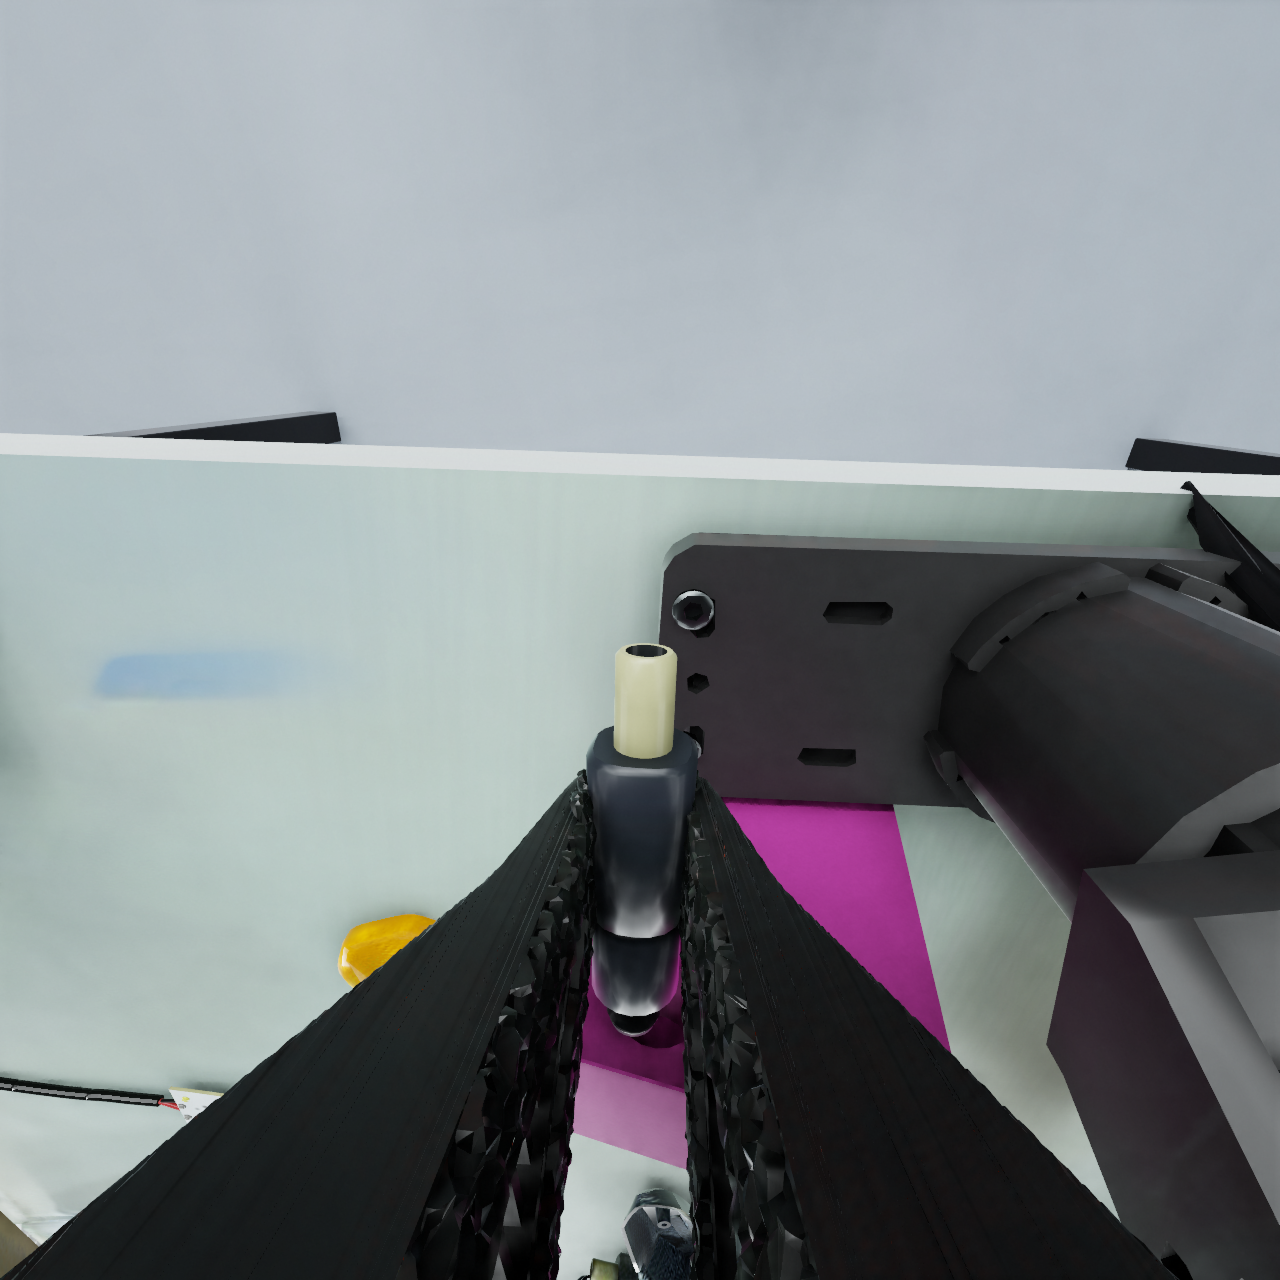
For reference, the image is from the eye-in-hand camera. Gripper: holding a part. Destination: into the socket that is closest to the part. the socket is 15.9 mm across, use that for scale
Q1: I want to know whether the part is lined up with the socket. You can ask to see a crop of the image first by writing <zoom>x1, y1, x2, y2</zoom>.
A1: <zoom>350, 690, 820, 1160</zoom>
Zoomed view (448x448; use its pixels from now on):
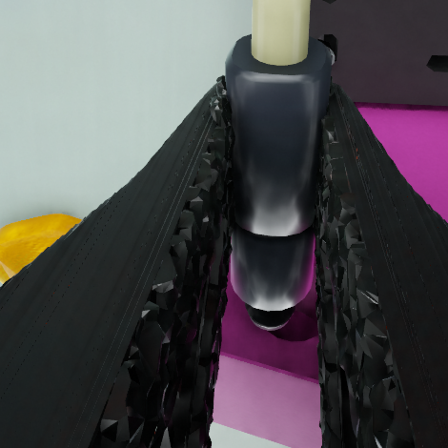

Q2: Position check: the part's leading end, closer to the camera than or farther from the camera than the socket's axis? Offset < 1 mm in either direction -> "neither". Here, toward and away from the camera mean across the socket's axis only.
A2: closer

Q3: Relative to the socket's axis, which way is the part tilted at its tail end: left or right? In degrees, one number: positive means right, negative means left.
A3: -1

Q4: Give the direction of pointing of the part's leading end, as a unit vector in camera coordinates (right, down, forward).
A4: [-0.03, 0.96, 0.27]

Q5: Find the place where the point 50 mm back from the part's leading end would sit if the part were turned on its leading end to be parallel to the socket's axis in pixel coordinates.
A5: (282, 97)

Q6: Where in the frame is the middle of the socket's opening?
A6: (293, 297)

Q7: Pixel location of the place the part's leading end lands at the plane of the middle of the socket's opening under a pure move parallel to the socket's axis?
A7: (269, 319)

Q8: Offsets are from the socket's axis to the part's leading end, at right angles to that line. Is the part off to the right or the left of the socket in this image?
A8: The left

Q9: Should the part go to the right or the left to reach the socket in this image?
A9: The right

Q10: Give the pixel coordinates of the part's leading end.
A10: (270, 310)

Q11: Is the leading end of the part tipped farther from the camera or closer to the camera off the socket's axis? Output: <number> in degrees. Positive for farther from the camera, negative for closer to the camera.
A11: -9

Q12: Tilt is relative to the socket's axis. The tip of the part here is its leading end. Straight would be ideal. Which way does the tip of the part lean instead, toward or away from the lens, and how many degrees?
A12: Toward the lens, 9°
